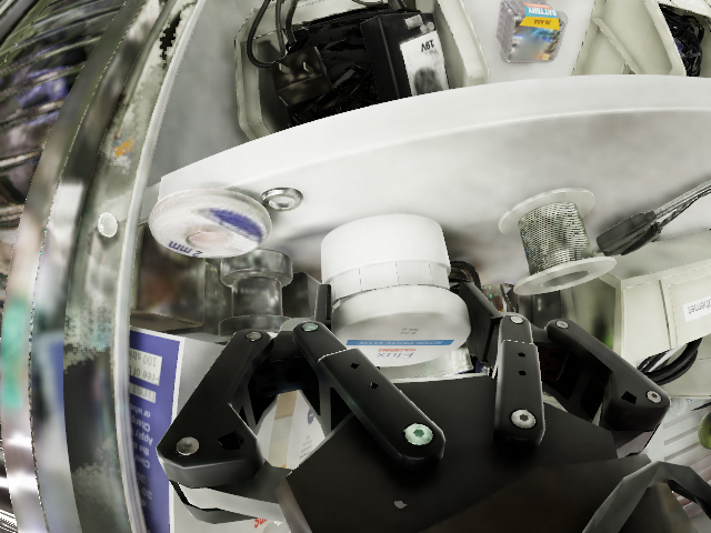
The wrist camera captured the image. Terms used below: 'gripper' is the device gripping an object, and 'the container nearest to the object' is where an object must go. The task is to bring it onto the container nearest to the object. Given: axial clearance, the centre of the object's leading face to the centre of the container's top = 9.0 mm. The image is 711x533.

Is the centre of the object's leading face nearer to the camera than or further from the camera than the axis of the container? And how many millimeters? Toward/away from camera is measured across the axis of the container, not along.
Can't tell exactly from this view: probably between 6.0 mm nearer and 5.0 mm further. A closer look or another angle would help.
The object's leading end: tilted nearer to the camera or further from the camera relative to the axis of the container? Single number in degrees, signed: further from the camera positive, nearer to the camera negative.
16.5
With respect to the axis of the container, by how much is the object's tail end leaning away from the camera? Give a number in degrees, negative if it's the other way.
-16.5
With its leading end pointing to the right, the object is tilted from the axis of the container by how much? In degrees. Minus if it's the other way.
1.2
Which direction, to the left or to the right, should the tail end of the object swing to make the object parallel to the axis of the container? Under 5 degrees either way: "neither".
neither
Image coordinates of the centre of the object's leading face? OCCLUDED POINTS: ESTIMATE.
(398, 319)
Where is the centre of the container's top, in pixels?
(390, 301)
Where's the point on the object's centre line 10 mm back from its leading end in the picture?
(400, 339)
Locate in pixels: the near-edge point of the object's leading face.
(394, 284)
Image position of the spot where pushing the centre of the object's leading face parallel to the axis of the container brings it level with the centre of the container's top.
(395, 301)
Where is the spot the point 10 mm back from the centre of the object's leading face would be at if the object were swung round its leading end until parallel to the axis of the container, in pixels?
(401, 341)
